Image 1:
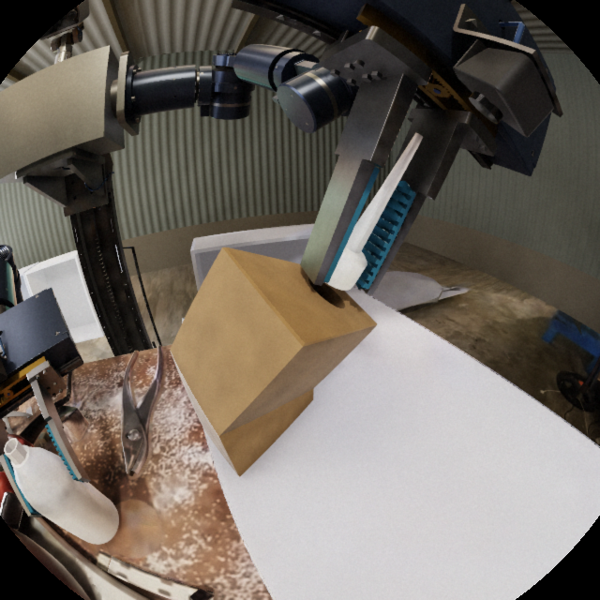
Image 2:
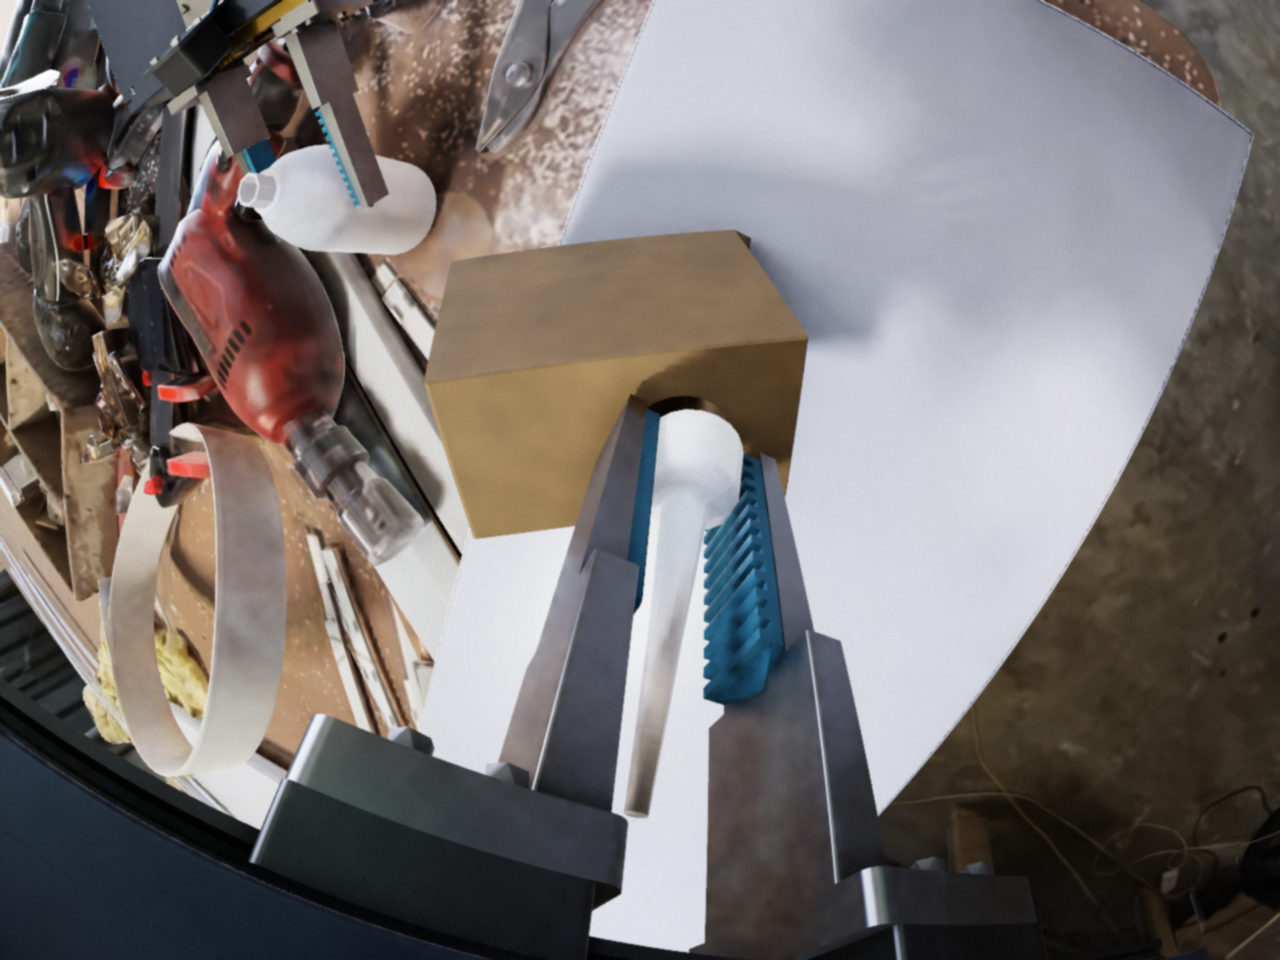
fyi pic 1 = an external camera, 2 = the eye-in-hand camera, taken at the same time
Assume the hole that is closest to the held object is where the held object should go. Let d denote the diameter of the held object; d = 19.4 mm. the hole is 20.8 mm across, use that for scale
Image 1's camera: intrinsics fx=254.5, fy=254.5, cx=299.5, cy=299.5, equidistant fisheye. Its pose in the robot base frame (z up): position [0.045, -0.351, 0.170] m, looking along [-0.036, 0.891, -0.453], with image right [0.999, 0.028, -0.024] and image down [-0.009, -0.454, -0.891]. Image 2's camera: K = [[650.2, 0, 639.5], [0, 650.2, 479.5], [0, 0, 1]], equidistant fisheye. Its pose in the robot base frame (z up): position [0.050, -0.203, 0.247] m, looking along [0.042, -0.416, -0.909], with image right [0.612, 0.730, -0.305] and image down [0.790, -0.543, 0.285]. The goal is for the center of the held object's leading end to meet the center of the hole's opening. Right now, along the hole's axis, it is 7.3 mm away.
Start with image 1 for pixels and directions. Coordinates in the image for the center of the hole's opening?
[327, 292]

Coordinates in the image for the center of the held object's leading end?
[334, 275]

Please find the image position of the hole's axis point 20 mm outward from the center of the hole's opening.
[355, 257]

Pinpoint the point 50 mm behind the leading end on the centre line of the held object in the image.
[393, 178]

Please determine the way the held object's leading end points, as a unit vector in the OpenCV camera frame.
[-0.40, 0.70, 0.59]

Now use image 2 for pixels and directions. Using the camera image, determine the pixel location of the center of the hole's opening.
[677, 437]

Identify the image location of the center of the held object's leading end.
[693, 448]

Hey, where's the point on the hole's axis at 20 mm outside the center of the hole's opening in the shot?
[697, 507]

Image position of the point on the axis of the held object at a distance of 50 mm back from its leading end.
[658, 679]

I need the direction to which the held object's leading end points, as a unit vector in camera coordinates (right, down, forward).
[0.15, -0.70, 0.70]

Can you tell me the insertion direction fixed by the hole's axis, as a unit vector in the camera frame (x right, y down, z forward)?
[-0.14, -0.68, 0.72]

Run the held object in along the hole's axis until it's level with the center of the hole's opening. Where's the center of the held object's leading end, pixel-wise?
[685, 424]

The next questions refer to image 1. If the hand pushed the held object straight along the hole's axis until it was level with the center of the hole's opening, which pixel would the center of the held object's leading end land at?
[324, 288]

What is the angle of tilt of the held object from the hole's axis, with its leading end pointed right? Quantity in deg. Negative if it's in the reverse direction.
+6

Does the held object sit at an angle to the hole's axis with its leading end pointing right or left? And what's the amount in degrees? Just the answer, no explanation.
right, 6°

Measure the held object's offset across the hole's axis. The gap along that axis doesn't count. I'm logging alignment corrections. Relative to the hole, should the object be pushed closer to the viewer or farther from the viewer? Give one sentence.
It should be pushed closer to the viewer.

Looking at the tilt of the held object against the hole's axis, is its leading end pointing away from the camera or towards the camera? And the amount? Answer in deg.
away, 16°

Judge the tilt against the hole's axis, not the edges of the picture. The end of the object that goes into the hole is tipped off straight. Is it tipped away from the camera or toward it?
away
